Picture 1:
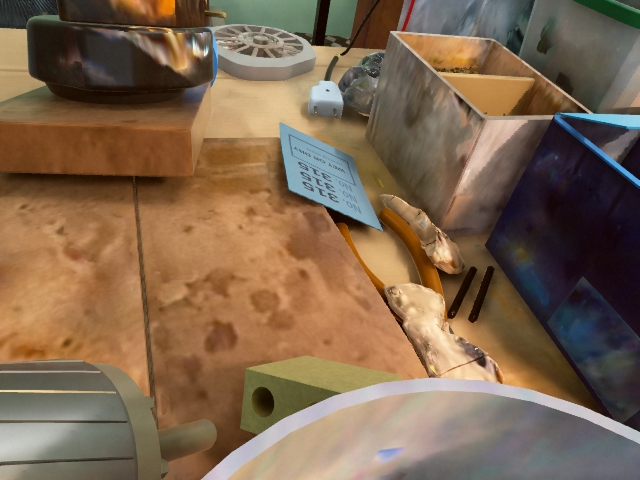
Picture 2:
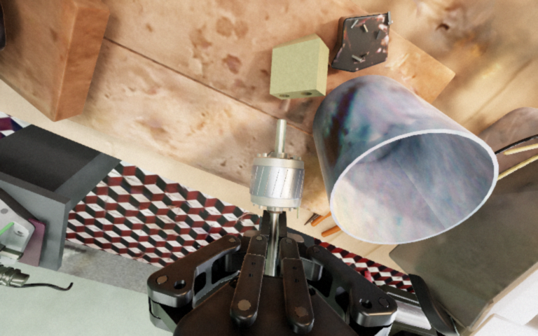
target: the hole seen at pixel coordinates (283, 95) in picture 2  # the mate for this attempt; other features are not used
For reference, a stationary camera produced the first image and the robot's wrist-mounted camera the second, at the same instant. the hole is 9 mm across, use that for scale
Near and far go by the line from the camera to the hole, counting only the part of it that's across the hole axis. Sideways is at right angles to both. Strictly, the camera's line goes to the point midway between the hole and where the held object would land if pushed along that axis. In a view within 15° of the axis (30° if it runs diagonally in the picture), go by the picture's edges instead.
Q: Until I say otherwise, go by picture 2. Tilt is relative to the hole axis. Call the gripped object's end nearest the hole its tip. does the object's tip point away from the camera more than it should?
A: yes

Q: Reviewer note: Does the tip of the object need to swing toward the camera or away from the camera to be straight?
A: The tip needs to swing 4° toward the camera.

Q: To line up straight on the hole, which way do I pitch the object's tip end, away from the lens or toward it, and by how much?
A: Toward the lens, 4°

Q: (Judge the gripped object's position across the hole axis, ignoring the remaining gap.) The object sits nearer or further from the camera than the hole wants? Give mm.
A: Further, 6.9 mm.
